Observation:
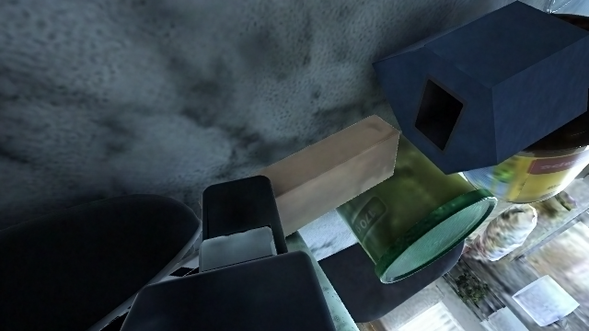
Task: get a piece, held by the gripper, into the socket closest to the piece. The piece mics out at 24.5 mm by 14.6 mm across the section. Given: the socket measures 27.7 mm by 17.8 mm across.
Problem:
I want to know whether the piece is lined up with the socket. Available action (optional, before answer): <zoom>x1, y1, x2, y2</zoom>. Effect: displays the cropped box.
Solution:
<zoom>200, 40, 480, 320</zoom>
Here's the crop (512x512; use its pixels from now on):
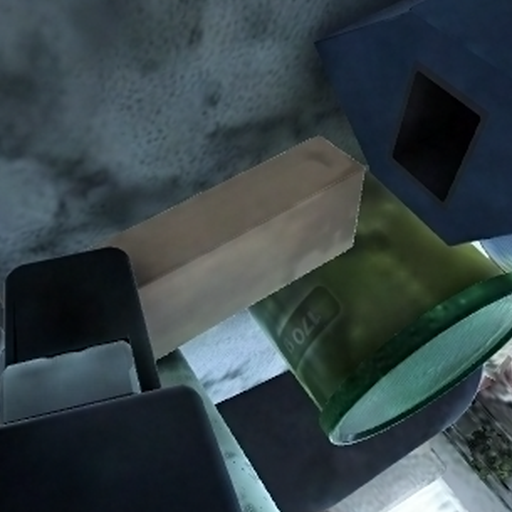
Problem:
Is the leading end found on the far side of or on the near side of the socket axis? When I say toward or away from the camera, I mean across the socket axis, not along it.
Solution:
Far side
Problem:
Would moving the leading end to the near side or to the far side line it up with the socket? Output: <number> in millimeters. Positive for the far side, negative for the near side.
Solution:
-5.6
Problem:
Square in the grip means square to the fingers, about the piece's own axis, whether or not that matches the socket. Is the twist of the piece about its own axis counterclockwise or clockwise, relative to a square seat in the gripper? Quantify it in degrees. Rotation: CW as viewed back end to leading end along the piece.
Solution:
Clockwise, 1°
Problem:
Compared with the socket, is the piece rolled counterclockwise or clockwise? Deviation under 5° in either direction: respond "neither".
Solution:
Counterclockwise
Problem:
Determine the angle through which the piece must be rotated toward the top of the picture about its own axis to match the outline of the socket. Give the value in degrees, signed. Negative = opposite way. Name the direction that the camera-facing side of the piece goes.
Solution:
-8
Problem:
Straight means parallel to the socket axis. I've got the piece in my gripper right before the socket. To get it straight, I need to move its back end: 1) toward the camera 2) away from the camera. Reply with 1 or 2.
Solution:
2
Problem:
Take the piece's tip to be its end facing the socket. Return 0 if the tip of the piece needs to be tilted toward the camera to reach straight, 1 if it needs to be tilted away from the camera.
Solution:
0
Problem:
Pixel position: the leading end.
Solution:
(337, 192)
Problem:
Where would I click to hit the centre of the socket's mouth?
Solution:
(430, 139)
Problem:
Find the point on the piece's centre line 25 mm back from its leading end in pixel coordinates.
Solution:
(247, 240)
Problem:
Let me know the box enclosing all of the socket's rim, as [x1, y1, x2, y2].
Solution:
[391, 69, 481, 203]
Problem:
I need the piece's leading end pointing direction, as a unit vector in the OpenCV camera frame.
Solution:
[0.86, -0.43, 0.28]
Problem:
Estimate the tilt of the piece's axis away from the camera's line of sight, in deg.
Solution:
58°
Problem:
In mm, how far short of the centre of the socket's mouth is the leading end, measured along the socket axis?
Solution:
23.3 mm
